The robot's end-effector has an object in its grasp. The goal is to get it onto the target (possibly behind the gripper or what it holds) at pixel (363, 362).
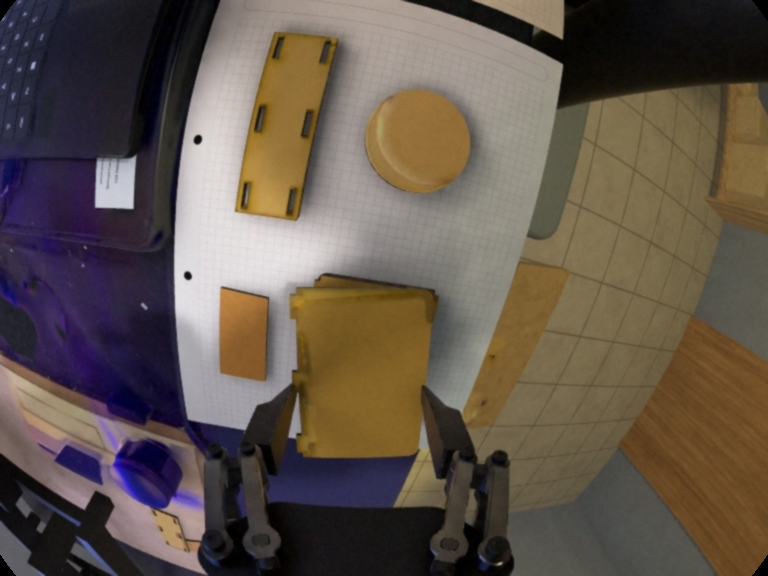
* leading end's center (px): [359, 381]
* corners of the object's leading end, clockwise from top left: [290, 284], [432, 289], [416, 453], [298, 453]
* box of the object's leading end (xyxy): [290, 284, 432, 453]
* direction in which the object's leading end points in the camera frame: [-0.10, -0.16, 0.98]
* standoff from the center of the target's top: 23.6 mm
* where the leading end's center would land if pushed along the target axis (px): [357, 358]
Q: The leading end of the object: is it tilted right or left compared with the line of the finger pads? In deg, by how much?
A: Unclear from this view: probably between 27.0 degrees left and 16.0 degrees right. A closer look or another angle would help.
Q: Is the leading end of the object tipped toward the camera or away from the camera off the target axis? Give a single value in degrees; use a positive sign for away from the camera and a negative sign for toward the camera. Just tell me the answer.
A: +10.6
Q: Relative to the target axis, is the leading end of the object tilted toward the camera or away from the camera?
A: away
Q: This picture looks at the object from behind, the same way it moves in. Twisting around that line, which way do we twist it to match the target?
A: Clockwise.
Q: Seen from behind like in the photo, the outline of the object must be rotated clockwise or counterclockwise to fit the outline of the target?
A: clockwise
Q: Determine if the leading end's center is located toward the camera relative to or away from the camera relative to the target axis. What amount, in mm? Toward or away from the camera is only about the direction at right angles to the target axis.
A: toward, 3.3 mm
